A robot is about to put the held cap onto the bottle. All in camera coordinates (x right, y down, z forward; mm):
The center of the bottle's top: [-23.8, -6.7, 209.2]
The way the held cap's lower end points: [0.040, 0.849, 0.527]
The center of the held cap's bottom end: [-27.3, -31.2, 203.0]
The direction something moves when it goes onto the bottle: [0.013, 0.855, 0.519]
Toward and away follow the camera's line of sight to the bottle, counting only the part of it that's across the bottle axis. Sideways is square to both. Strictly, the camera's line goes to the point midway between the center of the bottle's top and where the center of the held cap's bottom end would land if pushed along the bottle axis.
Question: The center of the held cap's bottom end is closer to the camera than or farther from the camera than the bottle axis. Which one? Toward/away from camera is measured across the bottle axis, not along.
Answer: Farther
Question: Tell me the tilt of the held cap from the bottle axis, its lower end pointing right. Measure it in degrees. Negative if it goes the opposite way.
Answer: 2
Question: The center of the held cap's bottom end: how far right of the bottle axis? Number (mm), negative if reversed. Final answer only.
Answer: -2.1
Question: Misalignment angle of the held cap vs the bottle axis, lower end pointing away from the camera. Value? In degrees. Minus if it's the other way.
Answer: 0
